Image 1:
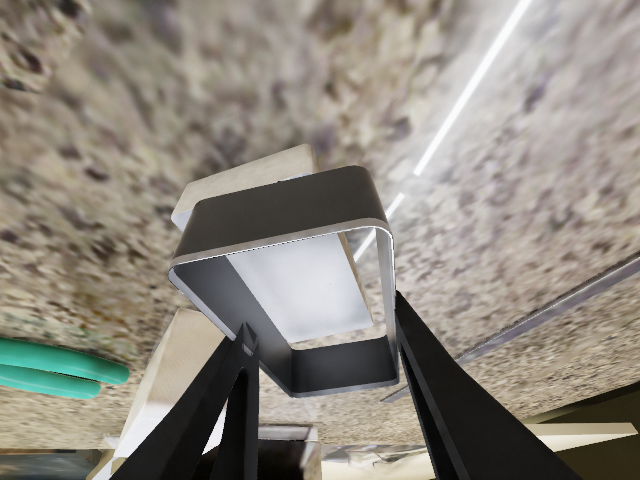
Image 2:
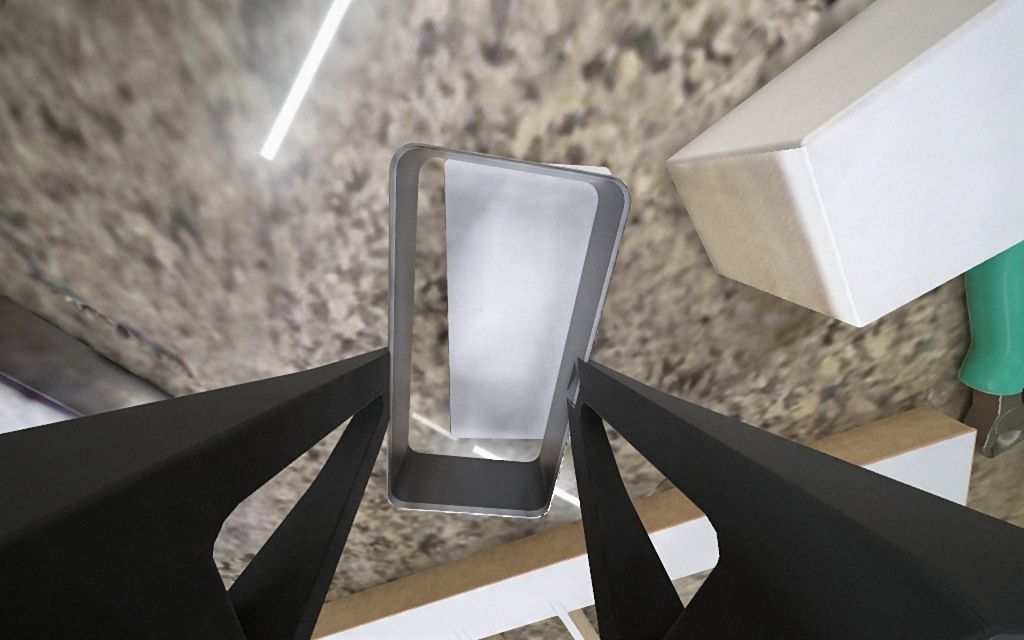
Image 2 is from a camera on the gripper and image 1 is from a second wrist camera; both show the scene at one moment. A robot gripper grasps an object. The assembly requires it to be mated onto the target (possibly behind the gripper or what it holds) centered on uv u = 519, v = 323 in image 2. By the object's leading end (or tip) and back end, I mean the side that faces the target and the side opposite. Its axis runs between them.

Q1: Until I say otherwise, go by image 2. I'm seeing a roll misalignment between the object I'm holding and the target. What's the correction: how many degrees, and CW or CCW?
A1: 5.3° CCW

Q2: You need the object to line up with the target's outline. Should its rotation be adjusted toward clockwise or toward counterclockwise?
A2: It should be adjusted toward counterclockwise.

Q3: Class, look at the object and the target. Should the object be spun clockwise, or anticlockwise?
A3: anticlockwise

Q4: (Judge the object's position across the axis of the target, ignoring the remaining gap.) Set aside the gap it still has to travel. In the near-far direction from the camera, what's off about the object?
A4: It's too far from the camera.

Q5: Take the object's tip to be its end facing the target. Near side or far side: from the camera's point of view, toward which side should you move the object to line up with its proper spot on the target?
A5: Near side

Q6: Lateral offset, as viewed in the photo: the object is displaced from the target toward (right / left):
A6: Left
